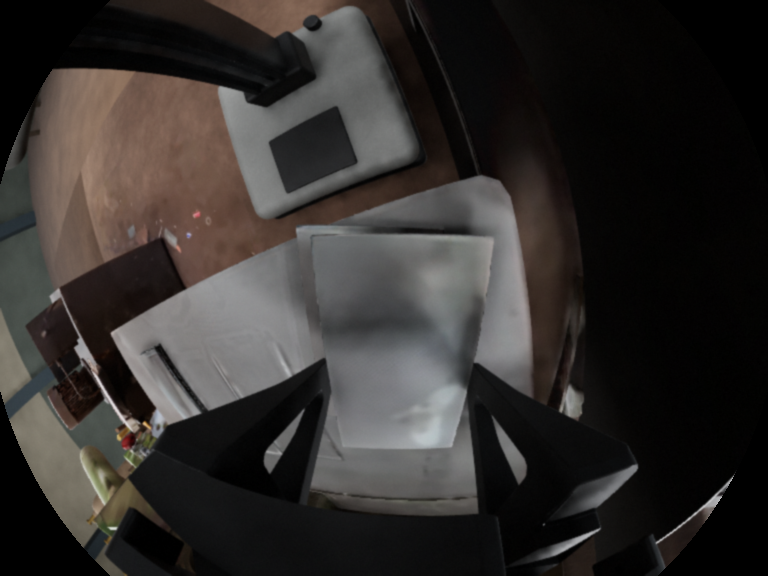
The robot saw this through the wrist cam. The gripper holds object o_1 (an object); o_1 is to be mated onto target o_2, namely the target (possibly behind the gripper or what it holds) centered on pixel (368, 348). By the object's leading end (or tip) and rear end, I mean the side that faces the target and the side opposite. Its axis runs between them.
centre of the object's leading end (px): (400, 370)
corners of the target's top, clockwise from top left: (294, 225), (444, 229), (423, 431), (325, 414)
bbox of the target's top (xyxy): [294, 225, 444, 431]
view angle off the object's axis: 41°
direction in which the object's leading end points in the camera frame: [0.03, -0.41, 0.91]
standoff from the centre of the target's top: 13 mm
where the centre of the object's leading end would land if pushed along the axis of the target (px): (404, 351)
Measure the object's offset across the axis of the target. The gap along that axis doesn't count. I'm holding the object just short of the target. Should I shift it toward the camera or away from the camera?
I should shift it away from the camera.
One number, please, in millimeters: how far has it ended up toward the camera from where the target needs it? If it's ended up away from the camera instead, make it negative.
+5 mm
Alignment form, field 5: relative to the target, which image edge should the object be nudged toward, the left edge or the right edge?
Left edge
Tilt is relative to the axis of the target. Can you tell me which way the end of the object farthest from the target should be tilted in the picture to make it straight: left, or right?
Left
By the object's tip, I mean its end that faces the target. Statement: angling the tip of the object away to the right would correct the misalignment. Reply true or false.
true
